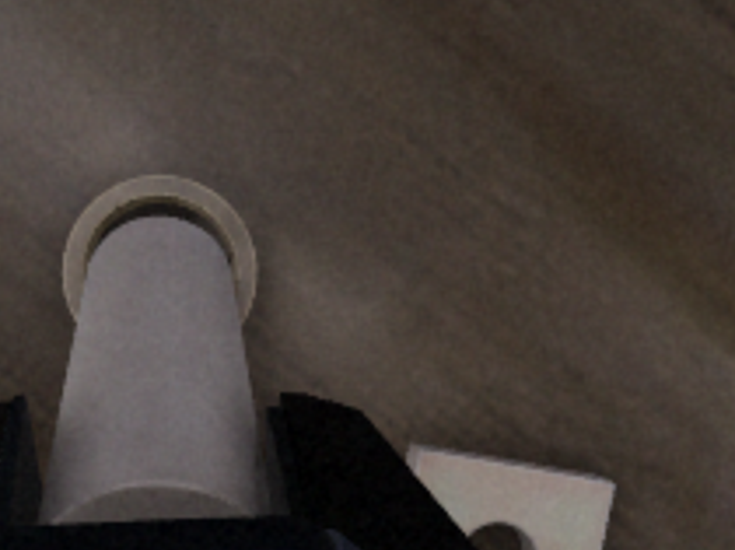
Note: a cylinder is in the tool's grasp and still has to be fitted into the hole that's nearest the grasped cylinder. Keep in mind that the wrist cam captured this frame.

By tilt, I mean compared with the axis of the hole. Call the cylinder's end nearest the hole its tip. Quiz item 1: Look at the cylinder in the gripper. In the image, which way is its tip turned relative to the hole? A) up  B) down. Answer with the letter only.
A

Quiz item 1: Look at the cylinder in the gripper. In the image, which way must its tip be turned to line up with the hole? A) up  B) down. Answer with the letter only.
B

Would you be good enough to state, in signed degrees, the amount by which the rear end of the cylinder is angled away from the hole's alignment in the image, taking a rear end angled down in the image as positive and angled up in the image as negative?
+23°

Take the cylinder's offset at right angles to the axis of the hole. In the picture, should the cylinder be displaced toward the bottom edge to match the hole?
No

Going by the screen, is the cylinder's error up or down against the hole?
The error is down on the screen.
